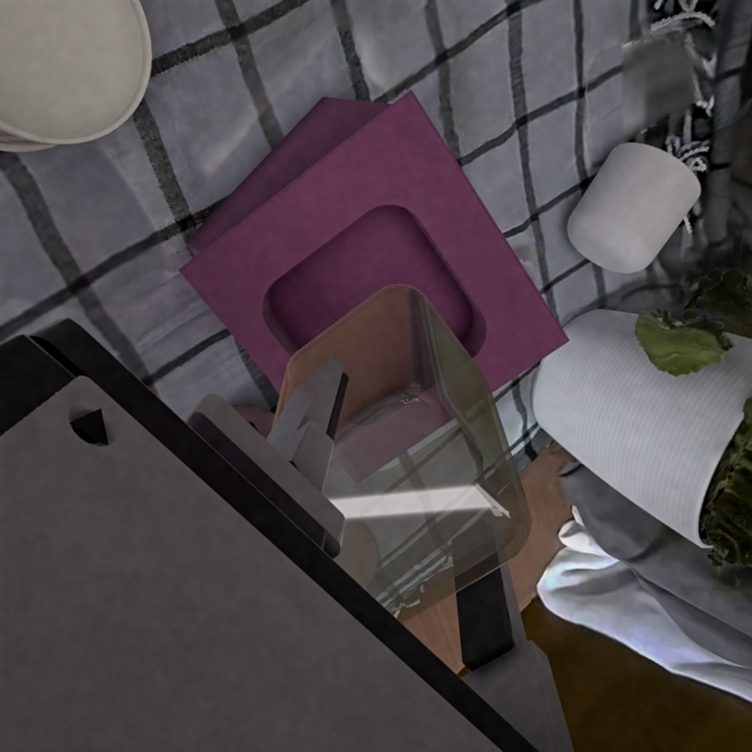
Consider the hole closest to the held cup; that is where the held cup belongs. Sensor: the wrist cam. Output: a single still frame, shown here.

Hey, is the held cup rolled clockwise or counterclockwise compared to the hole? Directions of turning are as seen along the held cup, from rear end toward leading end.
Counterclockwise
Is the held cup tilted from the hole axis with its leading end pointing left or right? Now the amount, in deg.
Right, 4°
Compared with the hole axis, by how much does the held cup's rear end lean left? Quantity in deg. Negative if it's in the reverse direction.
4
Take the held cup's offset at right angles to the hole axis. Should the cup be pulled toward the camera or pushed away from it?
pulled
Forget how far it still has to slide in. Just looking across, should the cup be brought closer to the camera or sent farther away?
closer
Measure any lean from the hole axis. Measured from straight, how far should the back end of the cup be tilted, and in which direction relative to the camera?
2°, toward the camera
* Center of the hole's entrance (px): (376, 321)
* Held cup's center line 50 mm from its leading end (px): (391, 443)
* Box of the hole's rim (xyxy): [246, 188, 500, 438]
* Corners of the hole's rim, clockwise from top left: (246, 302), (398, 188), (500, 339), (356, 438)
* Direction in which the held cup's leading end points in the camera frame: [0.00, -0.35, 0.94]
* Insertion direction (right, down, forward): [-0.06, -0.31, 0.95]
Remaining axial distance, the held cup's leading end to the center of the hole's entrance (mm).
Unclear from nearly end-on: probably 0 to 20 mm. A look from the side would help.
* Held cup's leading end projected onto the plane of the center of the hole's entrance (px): (387, 381)
